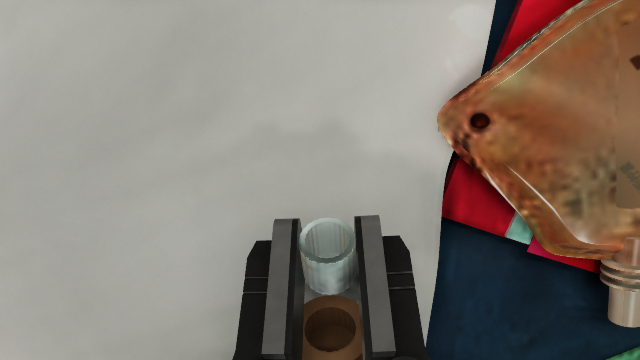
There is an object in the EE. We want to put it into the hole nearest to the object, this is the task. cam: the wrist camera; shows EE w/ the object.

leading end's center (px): [330, 272]
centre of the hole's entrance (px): [330, 328]
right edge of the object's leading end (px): [356, 269]
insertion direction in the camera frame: [0.08, 0.80, 0.59]
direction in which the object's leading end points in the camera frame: [0.07, 0.69, 0.72]
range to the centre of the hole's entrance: 14.9 cm
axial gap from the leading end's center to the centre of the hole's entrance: 21.0 mm
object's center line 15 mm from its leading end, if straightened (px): [326, 235]
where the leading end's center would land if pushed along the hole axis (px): [334, 316]
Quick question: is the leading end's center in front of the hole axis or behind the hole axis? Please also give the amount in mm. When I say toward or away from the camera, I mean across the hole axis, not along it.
behind, 4.3 mm
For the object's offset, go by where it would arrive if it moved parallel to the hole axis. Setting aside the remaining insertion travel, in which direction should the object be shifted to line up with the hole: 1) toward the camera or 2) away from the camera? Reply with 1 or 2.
1
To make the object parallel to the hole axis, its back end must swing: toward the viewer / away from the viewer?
away
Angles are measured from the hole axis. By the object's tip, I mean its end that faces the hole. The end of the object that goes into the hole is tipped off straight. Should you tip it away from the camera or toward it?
toward
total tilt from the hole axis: 10°
